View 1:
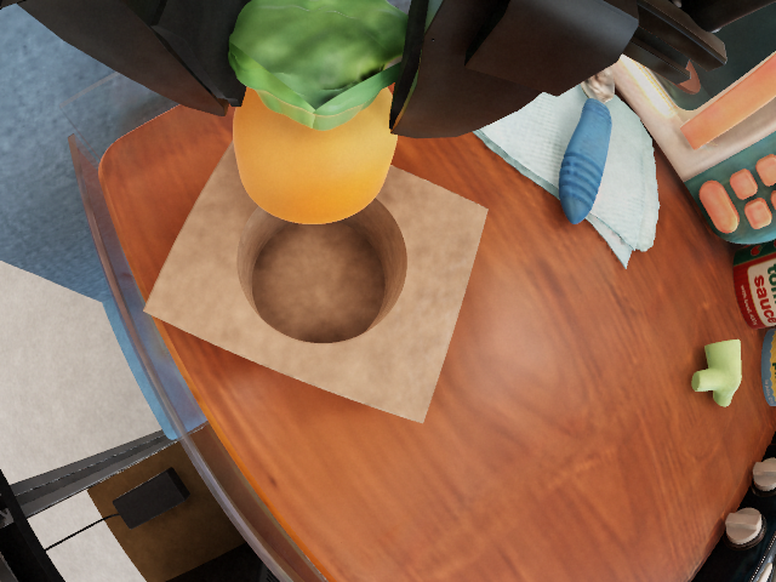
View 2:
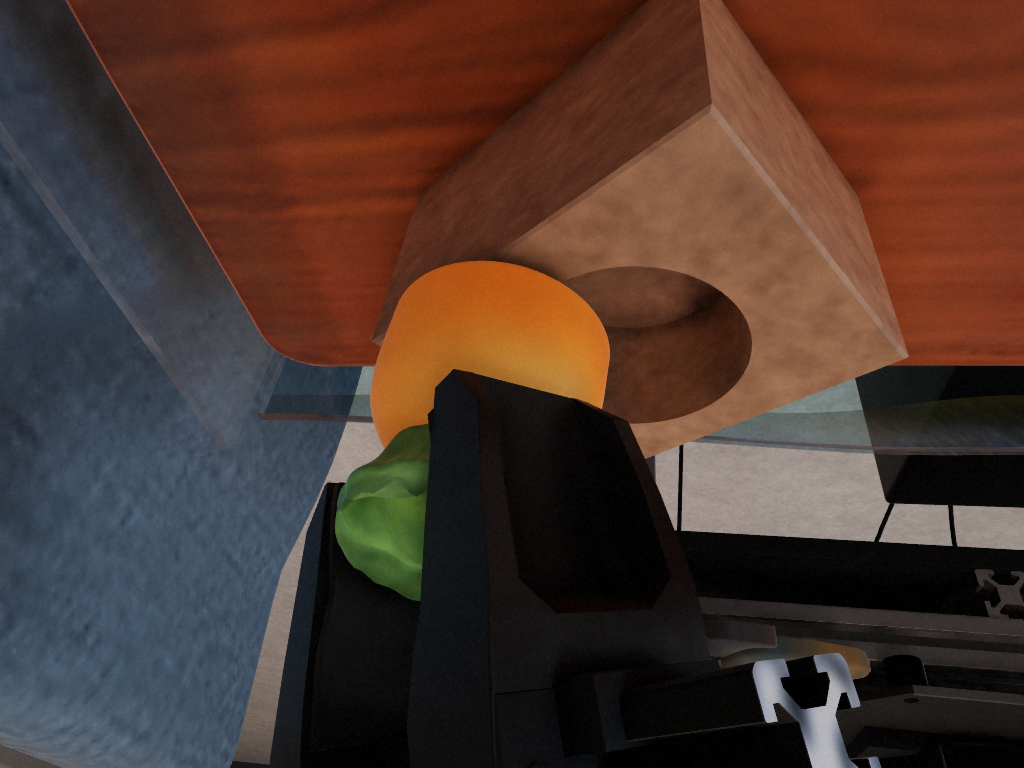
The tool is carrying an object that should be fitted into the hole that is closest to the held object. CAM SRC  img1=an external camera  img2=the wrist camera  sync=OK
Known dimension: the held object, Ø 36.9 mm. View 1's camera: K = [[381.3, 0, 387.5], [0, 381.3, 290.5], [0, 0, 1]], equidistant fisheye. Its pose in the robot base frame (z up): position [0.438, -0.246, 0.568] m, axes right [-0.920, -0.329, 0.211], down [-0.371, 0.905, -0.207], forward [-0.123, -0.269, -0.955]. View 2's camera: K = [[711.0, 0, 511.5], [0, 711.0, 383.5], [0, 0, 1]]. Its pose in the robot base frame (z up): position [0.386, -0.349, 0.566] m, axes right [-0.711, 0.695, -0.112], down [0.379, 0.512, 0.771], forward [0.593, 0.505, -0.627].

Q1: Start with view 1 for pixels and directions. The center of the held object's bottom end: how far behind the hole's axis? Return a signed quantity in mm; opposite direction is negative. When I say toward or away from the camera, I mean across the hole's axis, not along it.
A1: 23
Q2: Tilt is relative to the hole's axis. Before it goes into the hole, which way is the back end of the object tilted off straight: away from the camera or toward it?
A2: The back end is tilted 4° away from the camera.
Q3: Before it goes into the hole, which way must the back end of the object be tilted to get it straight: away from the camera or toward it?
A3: The back end must be tilted 4° toward the camera.
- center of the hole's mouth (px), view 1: (322, 256)
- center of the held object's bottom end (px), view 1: (313, 161)
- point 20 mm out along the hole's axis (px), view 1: (328, 225)
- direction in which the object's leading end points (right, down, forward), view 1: [-0.20, 0.27, 0.94]
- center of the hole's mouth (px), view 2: (630, 354)
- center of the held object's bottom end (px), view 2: (502, 339)
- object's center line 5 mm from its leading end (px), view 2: (496, 361)
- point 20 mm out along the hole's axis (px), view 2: (629, 446)
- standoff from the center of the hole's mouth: 5 mm
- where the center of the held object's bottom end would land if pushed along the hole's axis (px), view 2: (505, 319)
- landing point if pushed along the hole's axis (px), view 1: (312, 170)
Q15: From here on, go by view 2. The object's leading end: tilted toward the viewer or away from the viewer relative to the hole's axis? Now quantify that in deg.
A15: away, 1°
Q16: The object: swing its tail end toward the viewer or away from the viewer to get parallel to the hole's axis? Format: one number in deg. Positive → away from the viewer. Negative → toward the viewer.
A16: 1
